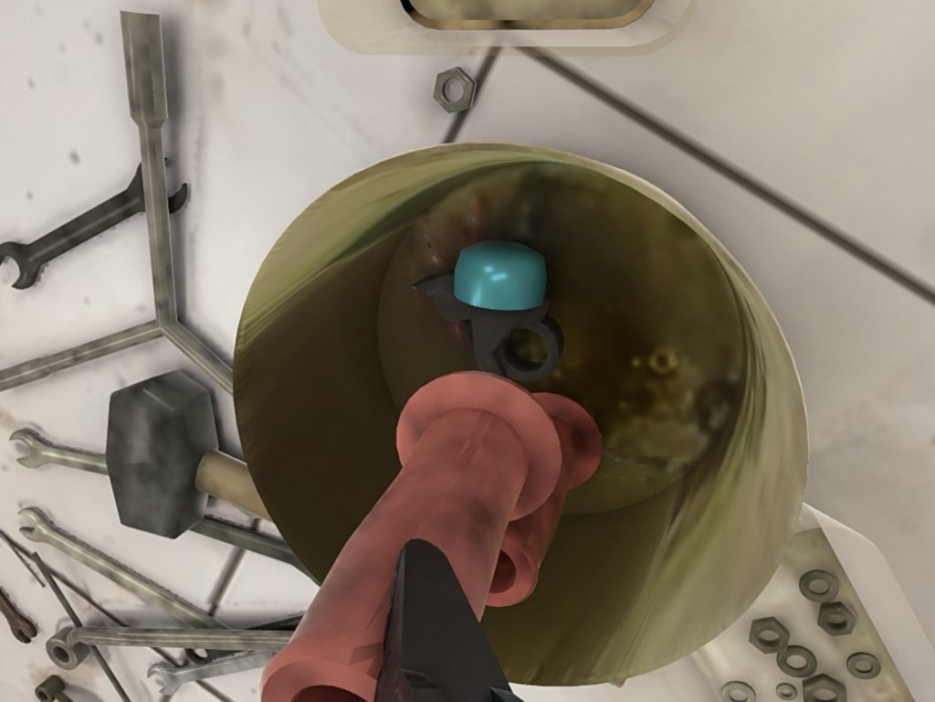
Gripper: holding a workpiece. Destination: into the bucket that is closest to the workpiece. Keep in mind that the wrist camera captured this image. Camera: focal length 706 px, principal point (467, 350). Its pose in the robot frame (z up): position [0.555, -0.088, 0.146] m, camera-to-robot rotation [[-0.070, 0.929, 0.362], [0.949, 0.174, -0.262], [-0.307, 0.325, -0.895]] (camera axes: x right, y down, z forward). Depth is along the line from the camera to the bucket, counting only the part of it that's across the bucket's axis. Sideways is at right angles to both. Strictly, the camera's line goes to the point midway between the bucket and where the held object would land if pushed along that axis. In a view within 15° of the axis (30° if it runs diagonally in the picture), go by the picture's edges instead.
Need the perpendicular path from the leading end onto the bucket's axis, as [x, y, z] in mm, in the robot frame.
[7.8, -1.7, 0.0]
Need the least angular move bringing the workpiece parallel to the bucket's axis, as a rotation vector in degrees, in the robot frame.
[3, -2, 0]
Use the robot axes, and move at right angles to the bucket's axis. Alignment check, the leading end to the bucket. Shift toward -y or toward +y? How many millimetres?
-y, 1.7 mm
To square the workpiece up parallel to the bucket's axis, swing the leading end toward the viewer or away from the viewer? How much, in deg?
Away, 1°
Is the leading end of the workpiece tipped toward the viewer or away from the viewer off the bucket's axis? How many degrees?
Toward, 1°
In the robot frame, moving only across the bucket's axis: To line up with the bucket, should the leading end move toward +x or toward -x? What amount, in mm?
+x, 7.8 mm
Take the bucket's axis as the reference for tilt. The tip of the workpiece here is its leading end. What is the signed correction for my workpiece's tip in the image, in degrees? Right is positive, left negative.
4°
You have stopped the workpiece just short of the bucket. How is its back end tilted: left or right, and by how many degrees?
Right, 4°
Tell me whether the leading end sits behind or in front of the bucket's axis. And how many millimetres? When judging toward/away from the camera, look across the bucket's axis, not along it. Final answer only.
In front, 7.8 mm
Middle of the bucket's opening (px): (486, 447)
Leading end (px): (479, 445)
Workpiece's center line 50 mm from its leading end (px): (417, 571)
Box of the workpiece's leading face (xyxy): [401, 370, 561, 515]
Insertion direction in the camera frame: [0.31, -0.33, 0.89]
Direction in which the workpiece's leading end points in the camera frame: [0.26, -0.37, 0.89]
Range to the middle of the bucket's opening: 19.9 cm
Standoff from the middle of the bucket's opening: 13.7 mm
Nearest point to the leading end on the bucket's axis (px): (471, 470)
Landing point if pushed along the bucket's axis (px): (494, 423)
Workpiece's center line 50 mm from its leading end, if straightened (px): (404, 560)
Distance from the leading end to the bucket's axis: 7.9 mm
